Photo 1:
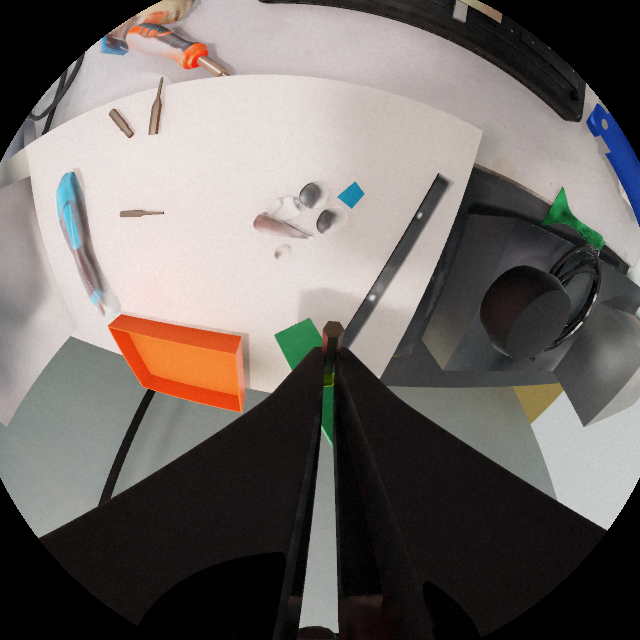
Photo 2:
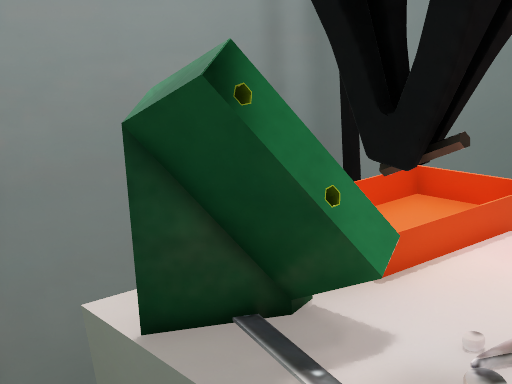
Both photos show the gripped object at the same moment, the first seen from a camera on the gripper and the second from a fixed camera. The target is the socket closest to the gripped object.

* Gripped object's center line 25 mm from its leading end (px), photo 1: (333, 332)
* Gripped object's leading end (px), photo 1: (328, 368)
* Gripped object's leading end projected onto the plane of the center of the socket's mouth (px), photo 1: (328, 384)
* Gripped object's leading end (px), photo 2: (384, 169)
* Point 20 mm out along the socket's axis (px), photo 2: (384, 177)
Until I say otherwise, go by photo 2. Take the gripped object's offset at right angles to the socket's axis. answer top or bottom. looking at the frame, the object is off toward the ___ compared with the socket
top
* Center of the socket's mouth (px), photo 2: (332, 196)
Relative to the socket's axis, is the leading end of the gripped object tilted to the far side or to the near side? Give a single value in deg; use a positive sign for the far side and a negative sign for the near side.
2
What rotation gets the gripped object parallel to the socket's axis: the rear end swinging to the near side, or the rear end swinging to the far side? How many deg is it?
Far side, 2°
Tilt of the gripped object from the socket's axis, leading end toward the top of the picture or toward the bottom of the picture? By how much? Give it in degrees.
0°
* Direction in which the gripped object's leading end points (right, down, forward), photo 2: [-0.62, 0.25, 0.74]
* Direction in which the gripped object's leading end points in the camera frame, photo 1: [-0.01, 0.49, 0.87]
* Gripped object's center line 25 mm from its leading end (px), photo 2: (458, 142)
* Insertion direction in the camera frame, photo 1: [0.02, 0.49, 0.87]
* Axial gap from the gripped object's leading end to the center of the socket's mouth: 21 mm
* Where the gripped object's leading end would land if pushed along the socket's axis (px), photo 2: (329, 189)
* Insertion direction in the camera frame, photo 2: [-0.64, 0.26, 0.72]
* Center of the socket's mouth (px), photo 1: (327, 379)
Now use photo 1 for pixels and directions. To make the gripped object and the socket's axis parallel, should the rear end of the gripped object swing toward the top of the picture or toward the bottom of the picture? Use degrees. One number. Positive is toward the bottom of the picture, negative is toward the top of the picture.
0
